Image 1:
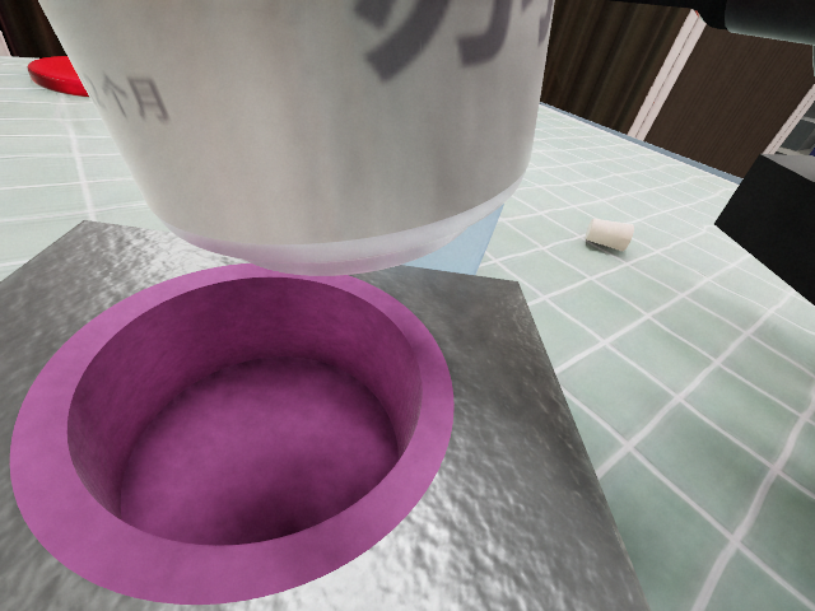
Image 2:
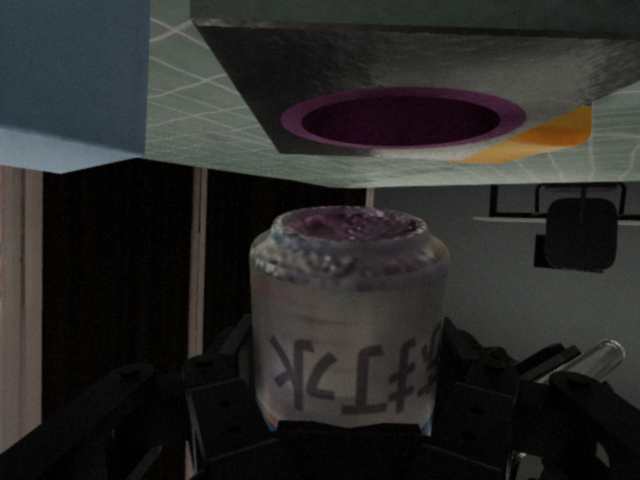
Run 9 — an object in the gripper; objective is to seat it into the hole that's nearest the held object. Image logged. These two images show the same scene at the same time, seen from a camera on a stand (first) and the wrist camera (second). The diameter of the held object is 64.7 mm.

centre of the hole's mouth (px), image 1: (268, 370)
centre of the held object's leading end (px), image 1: (352, 203)
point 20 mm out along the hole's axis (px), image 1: (263, 298)
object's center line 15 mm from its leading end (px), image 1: (339, 121)
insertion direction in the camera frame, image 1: [-0.18, 0.76, 0.62]
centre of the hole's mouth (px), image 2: (395, 127)
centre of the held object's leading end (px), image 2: (349, 220)
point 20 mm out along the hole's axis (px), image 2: (393, 183)
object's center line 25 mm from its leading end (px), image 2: (346, 291)
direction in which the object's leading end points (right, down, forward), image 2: [0.01, -0.96, -0.28]
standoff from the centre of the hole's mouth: 34 mm
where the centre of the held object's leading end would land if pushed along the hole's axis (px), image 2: (353, 115)
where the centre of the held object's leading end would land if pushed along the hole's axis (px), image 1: (340, 327)
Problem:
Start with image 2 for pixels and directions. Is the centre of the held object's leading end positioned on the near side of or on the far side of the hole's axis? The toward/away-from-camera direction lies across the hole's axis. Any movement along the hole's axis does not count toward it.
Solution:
near side
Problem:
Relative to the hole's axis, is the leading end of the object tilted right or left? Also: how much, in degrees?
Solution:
0 deg
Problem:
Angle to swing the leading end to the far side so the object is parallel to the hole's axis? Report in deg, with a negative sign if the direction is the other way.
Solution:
14
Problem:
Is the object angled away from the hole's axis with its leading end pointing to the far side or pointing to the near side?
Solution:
near side
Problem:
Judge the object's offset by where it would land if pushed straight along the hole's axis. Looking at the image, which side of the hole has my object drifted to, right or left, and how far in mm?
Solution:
Left, 14 mm
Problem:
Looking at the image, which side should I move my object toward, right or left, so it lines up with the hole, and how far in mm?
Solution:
Right, 14 mm
